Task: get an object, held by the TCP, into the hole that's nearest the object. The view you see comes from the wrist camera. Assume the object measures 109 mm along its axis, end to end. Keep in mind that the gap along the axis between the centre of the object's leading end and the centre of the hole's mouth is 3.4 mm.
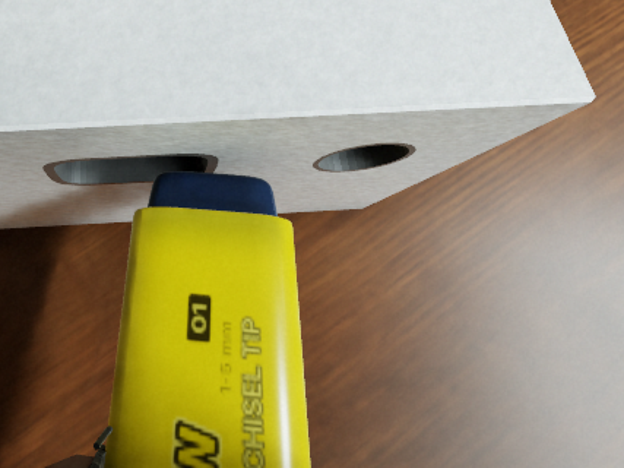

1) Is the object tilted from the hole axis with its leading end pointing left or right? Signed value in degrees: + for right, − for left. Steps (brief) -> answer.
Leading end at (211, 181)
30 mm back along its center line: (206, 398)
If it were straight, that would be at (233, 395)
The difference has a component of 29.6 px left
At about 7.53 px/mm, that's 29.6 / 7.53 = 3.9 mm
Its tail end leans asin(3.9 / 30) = 7° that way, so its leading end points right
Answer: 7
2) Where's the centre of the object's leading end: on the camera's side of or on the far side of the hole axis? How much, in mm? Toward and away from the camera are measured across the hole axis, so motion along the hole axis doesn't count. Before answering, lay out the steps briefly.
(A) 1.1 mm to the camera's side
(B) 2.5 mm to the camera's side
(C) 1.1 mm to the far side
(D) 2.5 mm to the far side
Leading end at (211, 181), hole at (132, 170)
Gap along the axis ≈ 3.4 mm
Pushed straight in, it lands at (209, 161)
Its miss has a component of 4.2 px towards the camera
Scale that way ≈ 1.67 px/mm
Offset = 4.2 / 1.67 = 2.5 mm
Answer: B
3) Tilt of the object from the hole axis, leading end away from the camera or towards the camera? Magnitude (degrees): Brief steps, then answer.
If it were straight, the object would be seen about 76° from end-on
It's seen about 66° from end-on
Its tail end leans 76 - 66 = 10° towards the camera, so its leading end points away from the camera
Answer: Away, 10°
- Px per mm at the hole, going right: 5.8
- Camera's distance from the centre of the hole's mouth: 7.7 cm
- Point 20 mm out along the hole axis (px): (136, 296)
